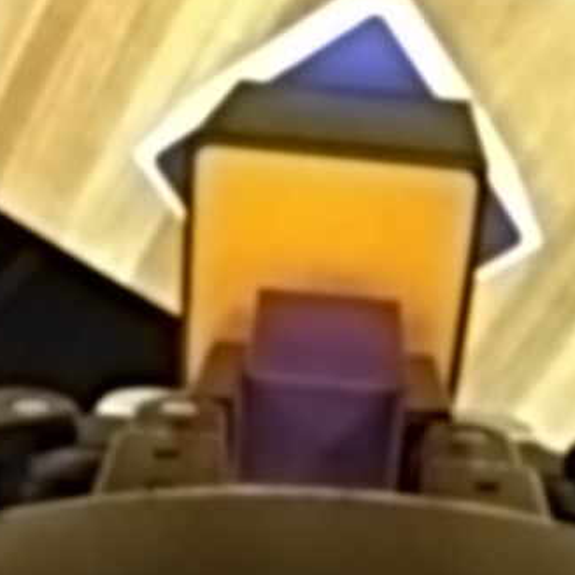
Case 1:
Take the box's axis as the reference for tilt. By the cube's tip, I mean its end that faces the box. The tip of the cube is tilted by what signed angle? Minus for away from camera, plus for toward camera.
+9.2°
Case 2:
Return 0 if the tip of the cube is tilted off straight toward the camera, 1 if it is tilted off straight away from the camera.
0
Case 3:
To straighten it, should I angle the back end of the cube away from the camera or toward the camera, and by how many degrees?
Toward the camera, 9.2 degrees
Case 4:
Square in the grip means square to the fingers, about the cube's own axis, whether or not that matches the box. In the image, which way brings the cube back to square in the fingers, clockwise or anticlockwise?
anticlockwise
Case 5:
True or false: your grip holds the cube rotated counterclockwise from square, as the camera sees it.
False
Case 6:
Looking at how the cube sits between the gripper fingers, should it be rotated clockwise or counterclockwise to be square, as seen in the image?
Counterclockwise
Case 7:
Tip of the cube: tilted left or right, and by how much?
Left by 5.3°
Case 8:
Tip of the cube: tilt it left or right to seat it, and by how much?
Right by 5.3°
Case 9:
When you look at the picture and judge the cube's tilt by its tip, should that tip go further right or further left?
The tip should go further right.
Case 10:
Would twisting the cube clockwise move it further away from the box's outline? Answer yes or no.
Yes
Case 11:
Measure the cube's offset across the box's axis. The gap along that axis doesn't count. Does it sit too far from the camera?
Yes.
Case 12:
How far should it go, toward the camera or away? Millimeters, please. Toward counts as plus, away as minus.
+8.9 mm
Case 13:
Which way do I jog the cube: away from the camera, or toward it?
toward
